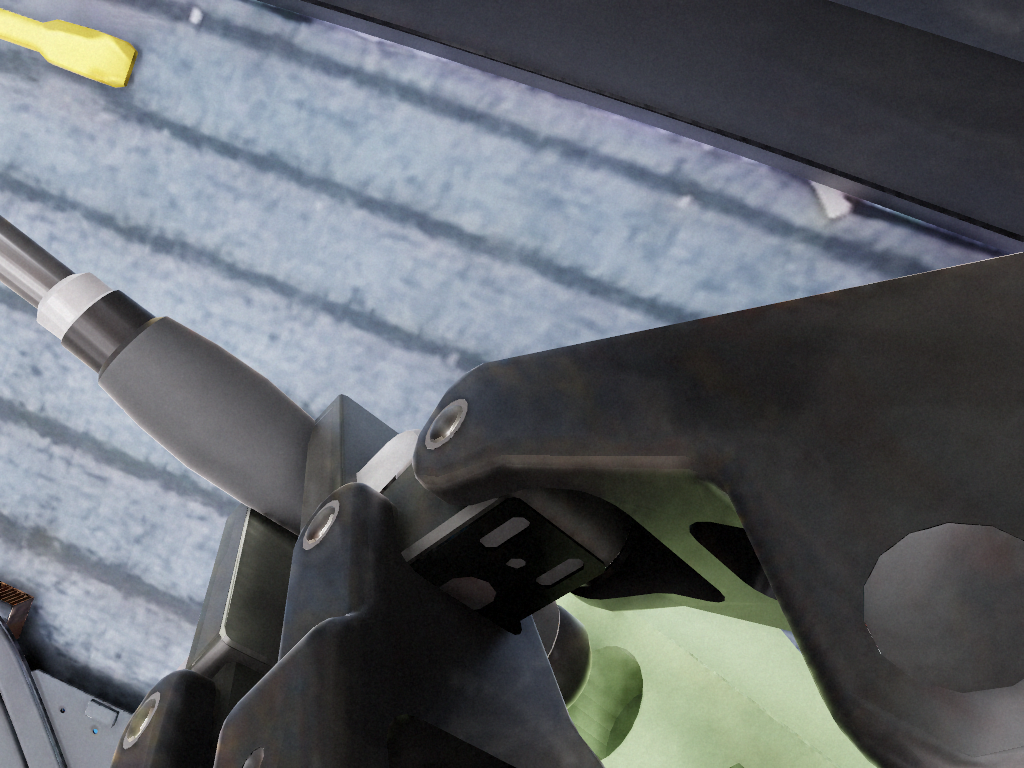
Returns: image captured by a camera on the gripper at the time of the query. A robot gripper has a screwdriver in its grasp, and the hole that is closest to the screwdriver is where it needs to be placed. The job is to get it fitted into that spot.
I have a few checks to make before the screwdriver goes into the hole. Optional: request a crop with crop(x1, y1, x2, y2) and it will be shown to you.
crop(450, 538, 680, 768)
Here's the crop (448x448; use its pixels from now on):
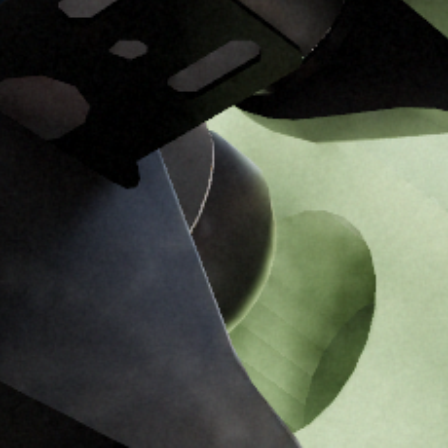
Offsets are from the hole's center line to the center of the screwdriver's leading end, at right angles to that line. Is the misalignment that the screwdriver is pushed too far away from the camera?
Yes
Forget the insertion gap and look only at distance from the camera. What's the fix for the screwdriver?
Move it toward the camera.
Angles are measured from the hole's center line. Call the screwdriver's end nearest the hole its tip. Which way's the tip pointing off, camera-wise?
Toward the camera.
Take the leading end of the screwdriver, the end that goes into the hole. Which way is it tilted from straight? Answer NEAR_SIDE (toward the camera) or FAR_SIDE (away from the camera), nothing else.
NEAR_SIDE
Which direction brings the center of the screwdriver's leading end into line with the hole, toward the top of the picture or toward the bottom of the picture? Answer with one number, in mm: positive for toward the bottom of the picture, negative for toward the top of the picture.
+0.2
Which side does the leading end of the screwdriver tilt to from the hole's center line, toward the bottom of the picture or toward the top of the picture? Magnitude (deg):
0°
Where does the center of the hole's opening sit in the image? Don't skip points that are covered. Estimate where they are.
[283, 320]
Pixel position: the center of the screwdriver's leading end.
[228, 276]
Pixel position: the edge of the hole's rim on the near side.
[353, 373]
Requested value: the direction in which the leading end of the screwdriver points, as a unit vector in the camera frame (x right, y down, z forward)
[0.71, 0.65, 0.27]
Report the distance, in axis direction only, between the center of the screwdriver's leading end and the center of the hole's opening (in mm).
2.0
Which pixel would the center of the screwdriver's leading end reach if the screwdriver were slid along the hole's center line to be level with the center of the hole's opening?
[242, 286]
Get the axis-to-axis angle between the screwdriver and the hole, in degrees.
3
